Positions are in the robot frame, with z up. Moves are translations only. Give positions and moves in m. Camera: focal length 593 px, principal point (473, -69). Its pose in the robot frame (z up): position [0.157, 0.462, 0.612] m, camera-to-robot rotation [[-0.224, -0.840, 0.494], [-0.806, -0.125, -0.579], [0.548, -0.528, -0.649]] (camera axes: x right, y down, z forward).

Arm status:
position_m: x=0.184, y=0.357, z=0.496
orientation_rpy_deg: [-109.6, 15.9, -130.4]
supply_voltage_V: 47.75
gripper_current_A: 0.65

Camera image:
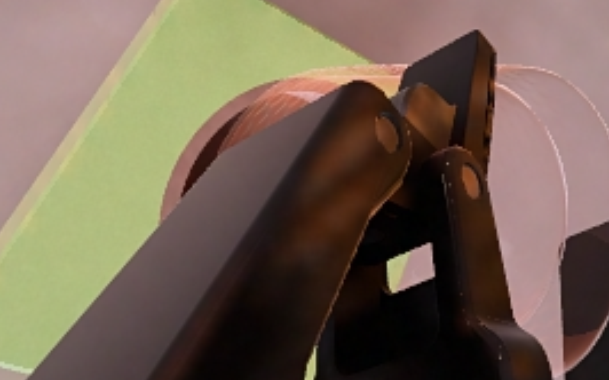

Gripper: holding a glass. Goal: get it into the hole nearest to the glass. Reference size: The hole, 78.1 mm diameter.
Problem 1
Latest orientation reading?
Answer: [-109.6, 15.9, -130.4]
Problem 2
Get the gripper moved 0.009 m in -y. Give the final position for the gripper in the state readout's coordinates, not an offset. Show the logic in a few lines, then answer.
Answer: Now at x=0.184, y=0.357, z=0.496
Move by x=0.000, y=-0.009, z=0.000
x: 0.184 + 0.000 = 0.184
y: 0.357 - 0.009 = 0.348
z: 0.496 + 0.000 = 0.496
=> x=0.184, y=0.348, z=0.496
